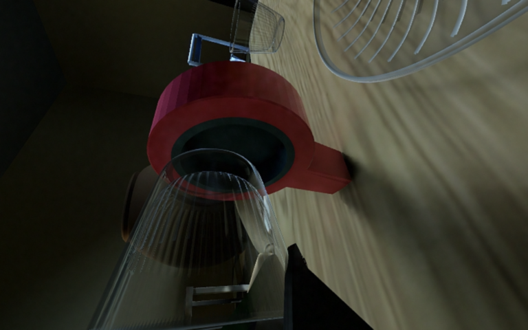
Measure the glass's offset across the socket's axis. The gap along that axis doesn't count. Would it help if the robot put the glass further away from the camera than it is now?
No
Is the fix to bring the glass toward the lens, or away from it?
Toward the lens, 4.9 mm.
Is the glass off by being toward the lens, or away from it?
Away from the lens, 4.9 mm.
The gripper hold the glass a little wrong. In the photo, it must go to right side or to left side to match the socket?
Right side
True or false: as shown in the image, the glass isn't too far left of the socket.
False
